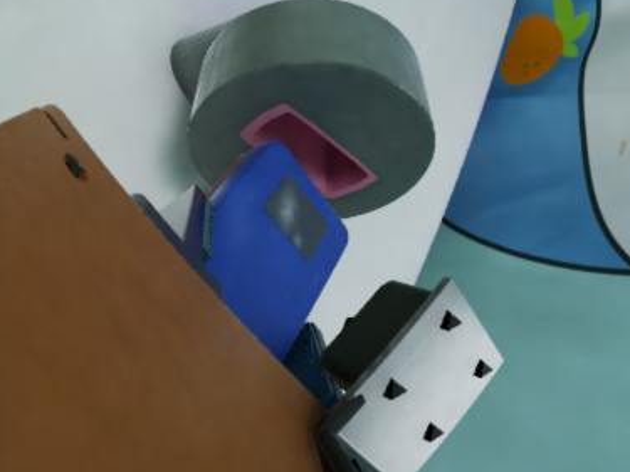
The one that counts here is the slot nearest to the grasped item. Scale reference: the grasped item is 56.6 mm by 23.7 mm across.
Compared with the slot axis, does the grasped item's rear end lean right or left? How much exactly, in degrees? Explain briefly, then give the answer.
Leading end at (299, 191)
50 mm back along its center line: (238, 277)
If it were straight, that would be at (296, 303)
The difference has a component of 57.4 px left
At about 2.8 px/mm, that's 57.4 / 2.8 = 20.5 mm
Its rear end leans asin(20.5 / 50) = 24° that way, so its leading end points right
Answer: 24° left
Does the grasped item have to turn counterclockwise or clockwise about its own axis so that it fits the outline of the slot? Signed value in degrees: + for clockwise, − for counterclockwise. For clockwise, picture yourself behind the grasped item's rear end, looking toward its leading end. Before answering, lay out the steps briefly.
Across its leading end, its midline runs from (263, 144) to (332, 234)
Matched to the slot, that would run from (264, 144) to (332, 235)
So it's rolled about 1° counterclockwise
Answer: 1
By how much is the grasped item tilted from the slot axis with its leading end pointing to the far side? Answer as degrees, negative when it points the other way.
12
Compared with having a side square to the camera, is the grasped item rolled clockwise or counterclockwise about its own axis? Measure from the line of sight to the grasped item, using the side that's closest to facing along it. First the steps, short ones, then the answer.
Across its leading end, its midline runs from (263, 144) to (332, 234)
Square to the camera, that would run from (249, 157) to (349, 225)
So it's rolled about 26° clockwise
Answer: clockwise
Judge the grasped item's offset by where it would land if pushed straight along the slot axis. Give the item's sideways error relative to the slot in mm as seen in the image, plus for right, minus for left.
-4.9 mm
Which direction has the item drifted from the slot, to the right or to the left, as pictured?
It has drifted to the left.
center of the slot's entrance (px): (311, 157)
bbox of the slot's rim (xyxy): [253, 112, 365, 192]
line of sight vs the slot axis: 51°
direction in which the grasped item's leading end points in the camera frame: [0.45, -0.55, 0.71]
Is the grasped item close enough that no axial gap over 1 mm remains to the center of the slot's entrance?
no
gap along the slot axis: 18.3 mm
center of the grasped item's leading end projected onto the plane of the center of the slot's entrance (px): (300, 157)
